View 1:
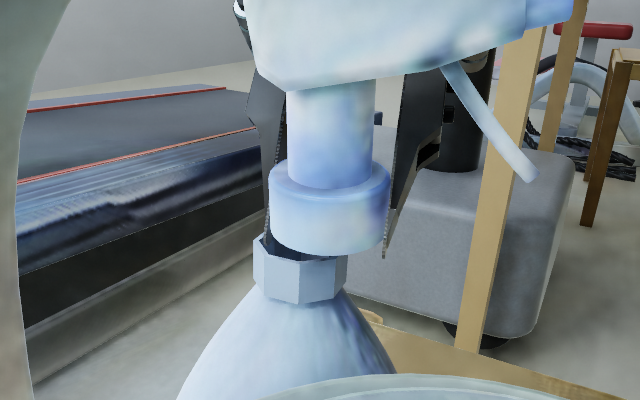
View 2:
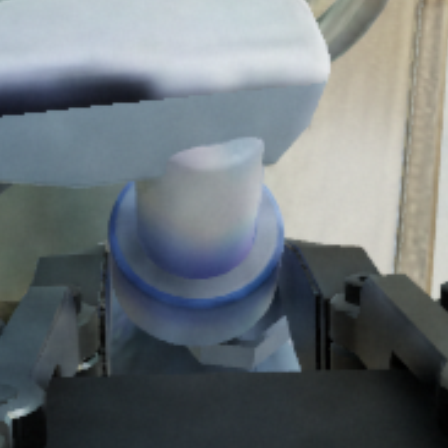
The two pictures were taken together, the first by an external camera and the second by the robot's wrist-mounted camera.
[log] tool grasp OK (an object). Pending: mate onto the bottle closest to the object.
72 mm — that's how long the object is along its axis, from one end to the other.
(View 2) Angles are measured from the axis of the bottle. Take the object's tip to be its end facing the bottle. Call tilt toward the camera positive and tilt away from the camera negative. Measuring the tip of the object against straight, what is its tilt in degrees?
+5°

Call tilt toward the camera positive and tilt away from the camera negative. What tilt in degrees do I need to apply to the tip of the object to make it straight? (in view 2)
-5°

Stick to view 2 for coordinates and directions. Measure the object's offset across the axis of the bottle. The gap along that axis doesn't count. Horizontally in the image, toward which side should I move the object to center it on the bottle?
The right.
